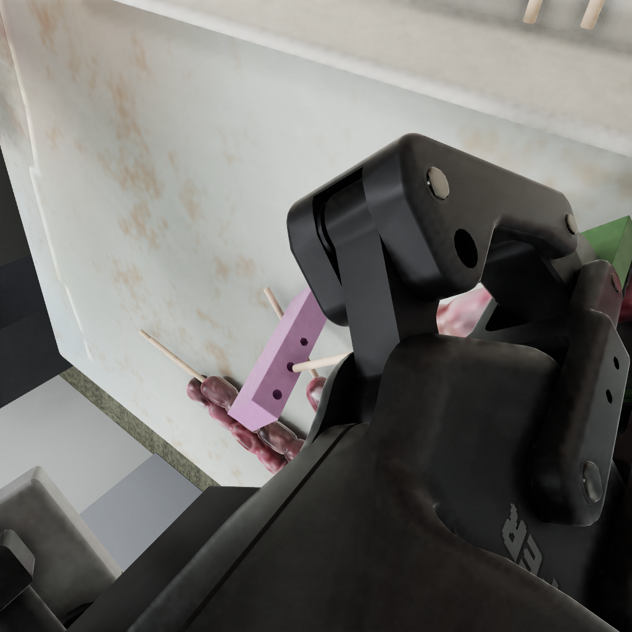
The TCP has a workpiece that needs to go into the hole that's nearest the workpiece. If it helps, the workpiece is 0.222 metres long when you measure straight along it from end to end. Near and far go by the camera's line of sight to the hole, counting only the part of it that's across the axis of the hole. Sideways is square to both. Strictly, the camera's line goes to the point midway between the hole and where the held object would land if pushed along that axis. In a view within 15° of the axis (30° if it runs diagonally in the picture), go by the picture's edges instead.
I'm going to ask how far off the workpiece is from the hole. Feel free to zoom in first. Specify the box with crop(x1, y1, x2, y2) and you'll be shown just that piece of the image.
crop(270, 310, 370, 410)
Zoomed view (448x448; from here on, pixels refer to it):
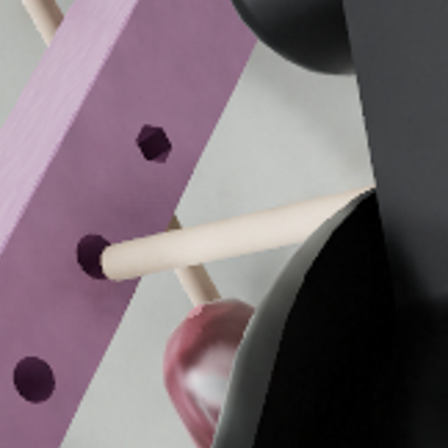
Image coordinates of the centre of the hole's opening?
(96, 256)
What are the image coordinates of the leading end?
(112, 263)
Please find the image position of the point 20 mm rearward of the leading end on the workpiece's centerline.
(225, 235)
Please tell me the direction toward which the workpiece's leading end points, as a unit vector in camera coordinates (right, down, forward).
[-0.65, 0.23, 0.73]
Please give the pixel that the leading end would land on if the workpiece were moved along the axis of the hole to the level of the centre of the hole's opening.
(100, 270)
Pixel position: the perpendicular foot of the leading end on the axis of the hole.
(108, 249)
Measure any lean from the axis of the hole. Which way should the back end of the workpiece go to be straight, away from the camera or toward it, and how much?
Toward the camera, 2 degrees.
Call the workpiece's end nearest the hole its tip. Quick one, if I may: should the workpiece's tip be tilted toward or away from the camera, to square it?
Away
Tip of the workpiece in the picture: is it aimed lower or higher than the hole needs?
higher
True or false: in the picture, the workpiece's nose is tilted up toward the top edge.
True
